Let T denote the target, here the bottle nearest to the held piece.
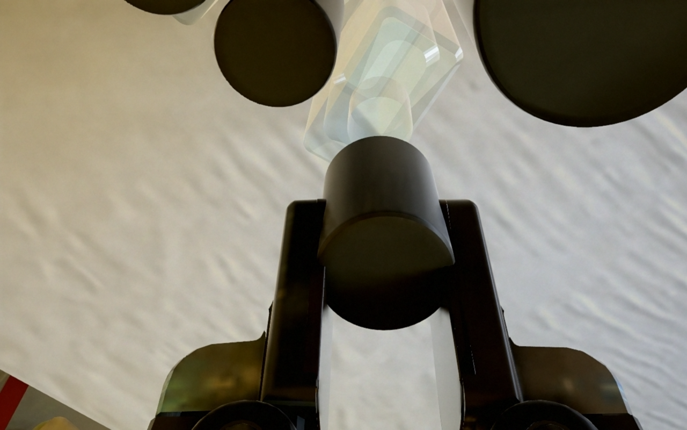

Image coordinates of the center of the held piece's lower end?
(379, 187)
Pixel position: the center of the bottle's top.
(379, 128)
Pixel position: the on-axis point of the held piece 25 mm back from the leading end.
(384, 266)
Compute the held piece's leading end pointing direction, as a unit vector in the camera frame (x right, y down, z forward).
[0.02, -0.48, 0.88]
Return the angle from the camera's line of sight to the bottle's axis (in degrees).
23°
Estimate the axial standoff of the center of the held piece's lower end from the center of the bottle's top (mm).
15 mm
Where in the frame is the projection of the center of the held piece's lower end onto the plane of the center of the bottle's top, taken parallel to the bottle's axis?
(378, 150)
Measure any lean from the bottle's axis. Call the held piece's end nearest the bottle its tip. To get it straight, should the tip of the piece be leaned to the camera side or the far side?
Lean it 2° to the camera side.
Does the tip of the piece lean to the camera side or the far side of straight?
It leans to the far side, by 2°.
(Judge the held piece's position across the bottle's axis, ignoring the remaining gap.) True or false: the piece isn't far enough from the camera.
False
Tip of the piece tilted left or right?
Left
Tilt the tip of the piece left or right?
Right
